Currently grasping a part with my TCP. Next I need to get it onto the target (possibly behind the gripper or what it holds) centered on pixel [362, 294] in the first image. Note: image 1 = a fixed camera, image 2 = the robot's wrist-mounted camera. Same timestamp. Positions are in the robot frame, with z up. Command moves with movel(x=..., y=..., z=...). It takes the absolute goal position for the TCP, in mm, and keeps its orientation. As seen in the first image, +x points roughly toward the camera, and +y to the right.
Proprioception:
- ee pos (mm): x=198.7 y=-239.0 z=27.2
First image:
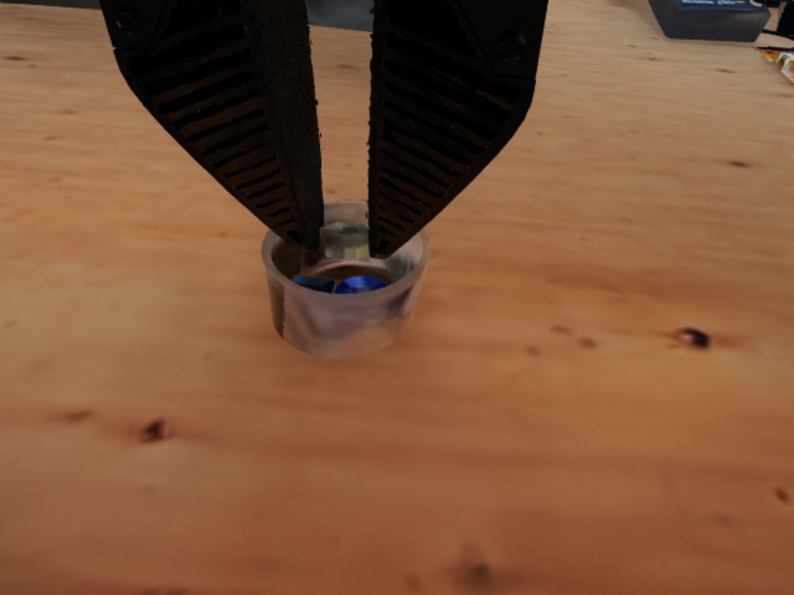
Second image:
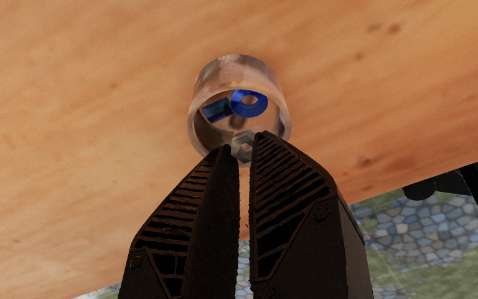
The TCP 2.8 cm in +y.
movel(x=198.7, y=-211.0, z=27.2)

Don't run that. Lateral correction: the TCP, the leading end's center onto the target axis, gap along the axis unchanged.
movel(x=193.8, y=-234.9, z=27.2)
